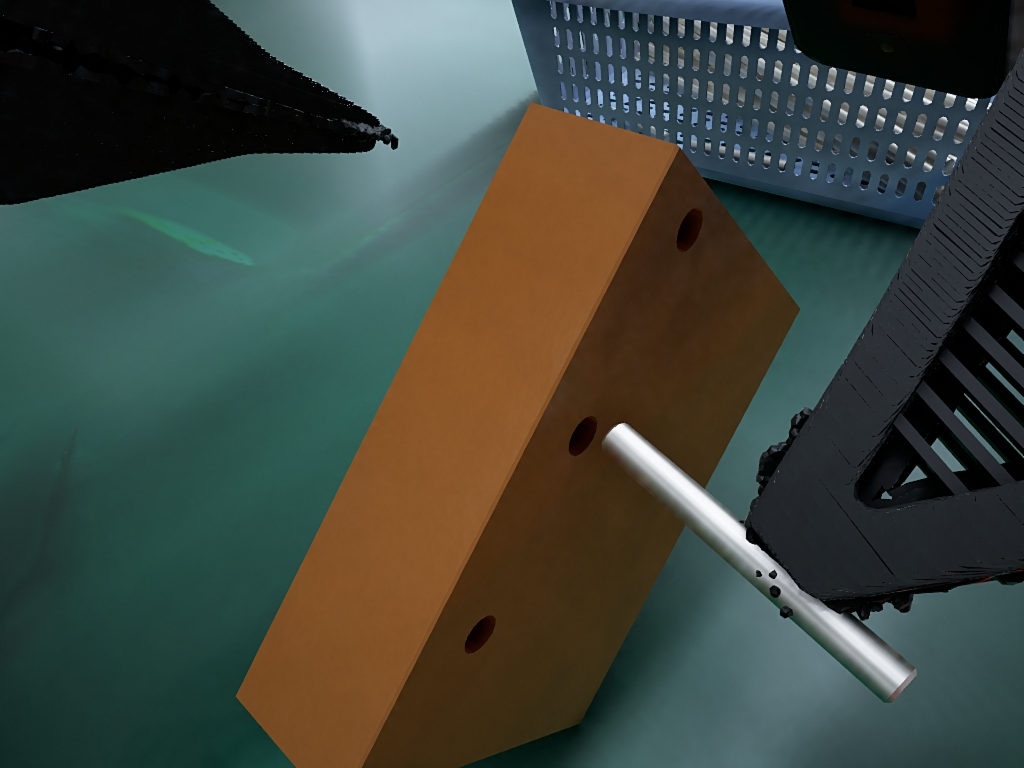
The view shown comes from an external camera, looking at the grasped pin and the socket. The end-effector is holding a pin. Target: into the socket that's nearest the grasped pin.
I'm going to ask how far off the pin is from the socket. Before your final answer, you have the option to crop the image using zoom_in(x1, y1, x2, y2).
zoom_in(530, 300, 800, 570)
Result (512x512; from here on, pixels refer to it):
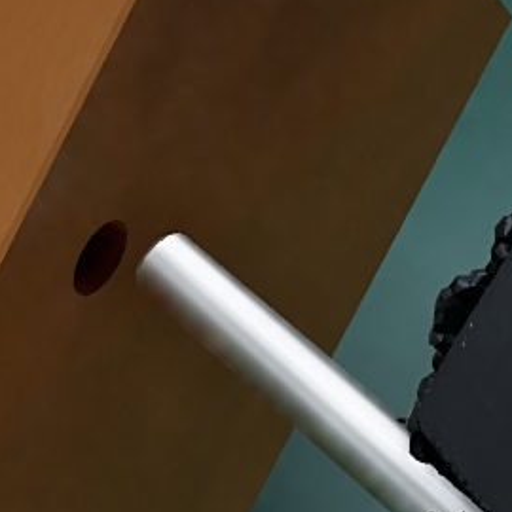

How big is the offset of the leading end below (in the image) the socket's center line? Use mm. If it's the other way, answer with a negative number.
-2.6

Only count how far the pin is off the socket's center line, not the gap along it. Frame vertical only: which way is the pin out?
Toward the top

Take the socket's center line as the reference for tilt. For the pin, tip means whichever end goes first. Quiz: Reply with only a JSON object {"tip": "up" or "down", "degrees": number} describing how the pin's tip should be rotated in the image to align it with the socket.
{"tip": "down", "degrees": 11}

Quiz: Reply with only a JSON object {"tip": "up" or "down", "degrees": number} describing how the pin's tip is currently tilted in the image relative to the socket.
{"tip": "up", "degrees": 11}

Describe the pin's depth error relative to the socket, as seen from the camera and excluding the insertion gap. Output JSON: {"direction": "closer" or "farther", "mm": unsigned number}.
{"direction": "closer", "mm": 4.0}

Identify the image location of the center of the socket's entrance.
[100, 258]

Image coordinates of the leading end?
[156, 256]

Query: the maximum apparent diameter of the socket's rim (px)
85

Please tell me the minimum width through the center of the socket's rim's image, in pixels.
39

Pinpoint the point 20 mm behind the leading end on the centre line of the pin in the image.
[326, 404]

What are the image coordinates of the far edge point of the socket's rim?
[117, 267]

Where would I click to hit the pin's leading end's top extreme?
[178, 229]

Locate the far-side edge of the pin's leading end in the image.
[169, 264]

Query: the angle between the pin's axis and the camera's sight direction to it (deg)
65

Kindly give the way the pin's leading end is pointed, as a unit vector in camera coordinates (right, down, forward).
[-0.62, -0.57, 0.54]

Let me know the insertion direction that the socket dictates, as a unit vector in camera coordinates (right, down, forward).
[-0.73, -0.41, 0.55]

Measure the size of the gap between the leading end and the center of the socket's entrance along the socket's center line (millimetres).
6.8

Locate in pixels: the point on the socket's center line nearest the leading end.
[158, 291]

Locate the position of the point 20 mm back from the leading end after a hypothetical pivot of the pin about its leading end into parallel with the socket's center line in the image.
[352, 366]

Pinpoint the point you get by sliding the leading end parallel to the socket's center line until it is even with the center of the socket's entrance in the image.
[97, 223]
